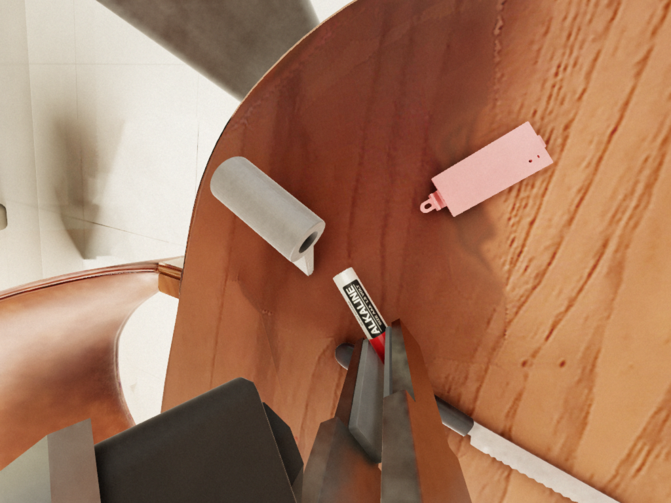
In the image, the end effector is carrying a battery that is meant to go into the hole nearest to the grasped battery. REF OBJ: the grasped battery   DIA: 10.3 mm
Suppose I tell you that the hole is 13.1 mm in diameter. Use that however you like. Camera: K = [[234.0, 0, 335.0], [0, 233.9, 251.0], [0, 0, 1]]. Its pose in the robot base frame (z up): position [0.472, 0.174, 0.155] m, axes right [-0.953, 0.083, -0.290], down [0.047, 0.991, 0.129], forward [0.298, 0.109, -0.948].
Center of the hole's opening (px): (308, 242)
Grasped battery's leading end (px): (341, 272)
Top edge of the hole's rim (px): (317, 231)
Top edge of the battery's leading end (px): (351, 266)
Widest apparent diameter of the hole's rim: 28 px
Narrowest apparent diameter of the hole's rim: 7 px
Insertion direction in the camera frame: [-0.76, -0.63, 0.15]
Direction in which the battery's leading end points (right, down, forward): [-0.51, -0.85, 0.15]
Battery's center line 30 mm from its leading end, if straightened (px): (394, 315)
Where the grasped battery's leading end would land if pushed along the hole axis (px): (308, 244)
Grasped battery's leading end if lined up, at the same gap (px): (342, 270)
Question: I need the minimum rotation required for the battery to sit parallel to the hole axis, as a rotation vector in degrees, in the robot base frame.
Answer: [-4, -5, 18]
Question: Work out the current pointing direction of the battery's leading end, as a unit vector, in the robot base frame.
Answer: [0.49, -0.86, -0.11]
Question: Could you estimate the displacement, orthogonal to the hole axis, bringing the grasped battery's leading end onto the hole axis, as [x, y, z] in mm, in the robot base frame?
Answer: [-1.1, -1.3, 2.5]
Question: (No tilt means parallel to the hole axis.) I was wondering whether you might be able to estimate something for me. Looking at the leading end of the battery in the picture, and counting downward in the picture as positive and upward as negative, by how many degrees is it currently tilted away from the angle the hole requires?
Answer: -19°
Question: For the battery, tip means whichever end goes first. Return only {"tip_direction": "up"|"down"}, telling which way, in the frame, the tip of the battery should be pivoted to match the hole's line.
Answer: {"tip_direction": "down"}
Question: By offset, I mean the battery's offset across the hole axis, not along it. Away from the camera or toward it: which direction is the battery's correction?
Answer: Toward the camera.
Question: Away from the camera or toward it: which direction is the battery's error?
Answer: Away from the camera.
